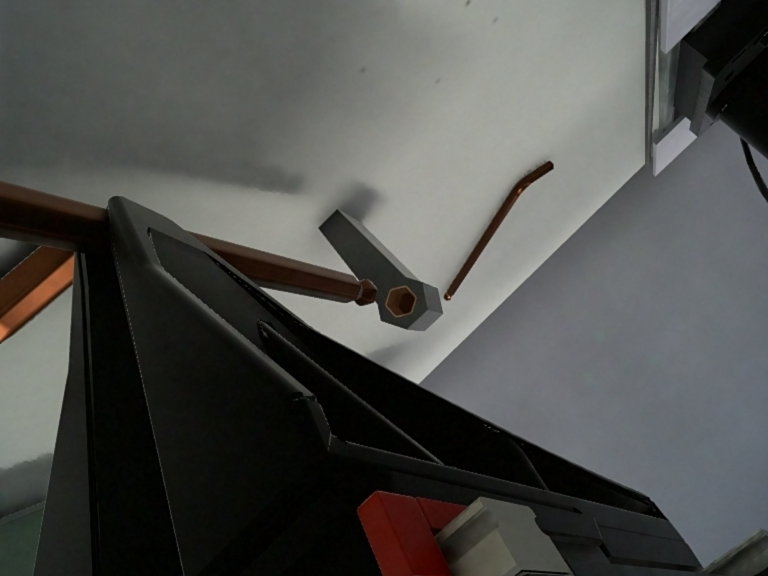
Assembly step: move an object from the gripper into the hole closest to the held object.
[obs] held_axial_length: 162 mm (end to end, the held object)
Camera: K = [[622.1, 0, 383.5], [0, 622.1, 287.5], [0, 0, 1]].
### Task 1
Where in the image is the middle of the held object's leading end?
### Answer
[370, 294]

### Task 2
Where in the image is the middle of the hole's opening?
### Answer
[400, 301]

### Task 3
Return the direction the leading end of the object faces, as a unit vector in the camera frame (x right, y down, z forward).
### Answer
[0.48, 0.13, 0.87]

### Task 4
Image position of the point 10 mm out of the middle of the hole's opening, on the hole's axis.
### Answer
[393, 299]

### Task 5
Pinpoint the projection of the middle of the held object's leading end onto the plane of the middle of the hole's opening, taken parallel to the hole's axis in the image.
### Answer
[391, 299]

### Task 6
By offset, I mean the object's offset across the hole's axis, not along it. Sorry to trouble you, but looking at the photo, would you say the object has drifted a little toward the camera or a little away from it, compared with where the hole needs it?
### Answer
away

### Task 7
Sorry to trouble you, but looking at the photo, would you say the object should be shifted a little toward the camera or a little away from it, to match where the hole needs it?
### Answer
toward

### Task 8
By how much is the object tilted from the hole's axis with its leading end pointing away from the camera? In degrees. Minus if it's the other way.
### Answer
-13

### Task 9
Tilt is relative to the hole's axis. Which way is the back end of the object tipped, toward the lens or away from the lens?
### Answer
Away from the lens
